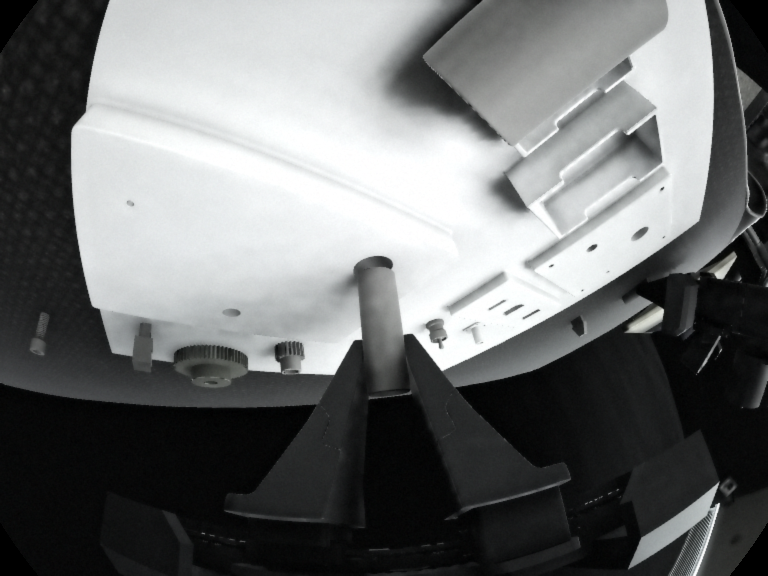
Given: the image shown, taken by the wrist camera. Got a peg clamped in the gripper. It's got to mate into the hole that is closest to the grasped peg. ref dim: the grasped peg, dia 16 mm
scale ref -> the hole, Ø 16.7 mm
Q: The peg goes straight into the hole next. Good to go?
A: No. Swing the peg's back end 6 degrees right and 3 degrees to the near side, pivoting on its leading end. Move the peg 1.7 mm to the near side. Then push it straight in.
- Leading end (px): [376, 275]
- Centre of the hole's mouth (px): [373, 268]
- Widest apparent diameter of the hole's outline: 40 px
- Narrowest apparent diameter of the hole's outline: 21 px
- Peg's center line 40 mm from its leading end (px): [386, 369]
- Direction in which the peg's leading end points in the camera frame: [-0.11, -0.89, 0.44]
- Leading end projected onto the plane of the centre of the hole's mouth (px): [374, 270]
